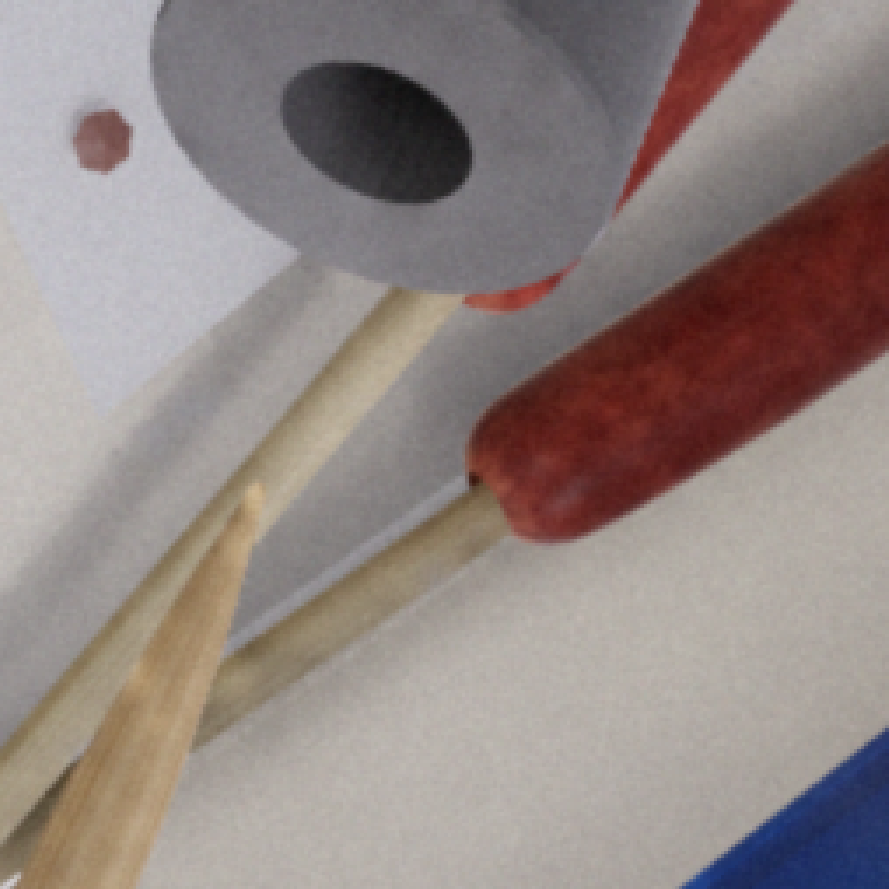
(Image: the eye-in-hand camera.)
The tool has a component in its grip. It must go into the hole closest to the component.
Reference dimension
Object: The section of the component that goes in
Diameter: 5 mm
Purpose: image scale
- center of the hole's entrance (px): (375,134)
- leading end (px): (265,476)
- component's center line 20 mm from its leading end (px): (98,837)
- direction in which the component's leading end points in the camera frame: [0.38, -0.80, 0.46]
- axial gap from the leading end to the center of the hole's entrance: 18 mm
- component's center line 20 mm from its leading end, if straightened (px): (99,838)
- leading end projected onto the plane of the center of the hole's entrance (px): (390,202)
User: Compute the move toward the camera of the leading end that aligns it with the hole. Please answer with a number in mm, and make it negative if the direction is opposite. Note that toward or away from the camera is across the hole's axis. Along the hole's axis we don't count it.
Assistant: 5
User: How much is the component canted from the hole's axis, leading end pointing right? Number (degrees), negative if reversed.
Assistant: 0
